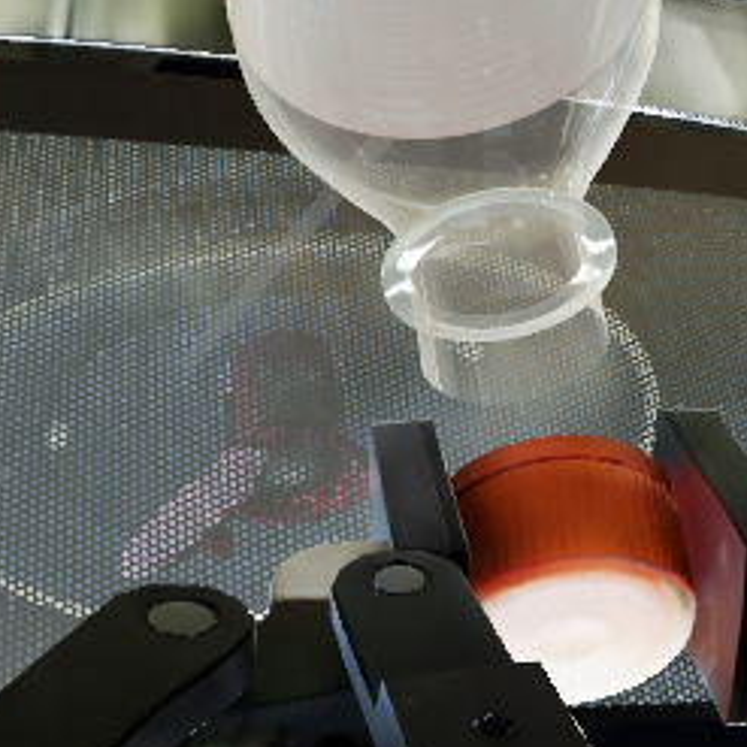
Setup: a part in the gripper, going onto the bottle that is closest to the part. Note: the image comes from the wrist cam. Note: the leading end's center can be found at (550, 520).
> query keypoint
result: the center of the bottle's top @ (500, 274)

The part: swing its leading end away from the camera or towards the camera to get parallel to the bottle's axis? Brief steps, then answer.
Leading end at (550, 520)
10 mm back along its center line: (561, 590)
If it were straight, that would be at (564, 598)
The difference has a component of 7.2 px towards the camera
At about 3.55 px/mm, that's 7.2 / 3.55 = 2.0 mm
Its back end leans asin(2.0 / 10) = 12° that way, so its leading end points away from the camera
So: Towards
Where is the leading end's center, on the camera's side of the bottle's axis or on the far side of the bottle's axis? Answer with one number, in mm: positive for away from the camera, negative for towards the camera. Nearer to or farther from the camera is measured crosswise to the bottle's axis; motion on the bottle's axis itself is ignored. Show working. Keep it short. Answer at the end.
Leading end at (550, 520), bottle at (500, 274)
Gap along the axis ≈ 43.1 mm
Pushed straight on, it lands at (495, 233)
Its miss has a component of 42.0 px towards the camera
Scale that way ≈ 4.51 px/mm
Offset = 42.0 / 4.51 = 9.3 mm
So: -9.3
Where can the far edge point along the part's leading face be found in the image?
(563, 593)
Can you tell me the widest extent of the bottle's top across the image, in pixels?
238 px
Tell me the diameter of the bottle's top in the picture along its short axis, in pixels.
143 px
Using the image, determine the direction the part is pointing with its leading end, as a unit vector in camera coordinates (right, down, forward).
[-0.01, -0.67, 0.74]
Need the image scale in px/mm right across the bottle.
7.2
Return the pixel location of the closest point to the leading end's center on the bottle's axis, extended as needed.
(553, 555)
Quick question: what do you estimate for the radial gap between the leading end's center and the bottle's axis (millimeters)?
9.3 mm
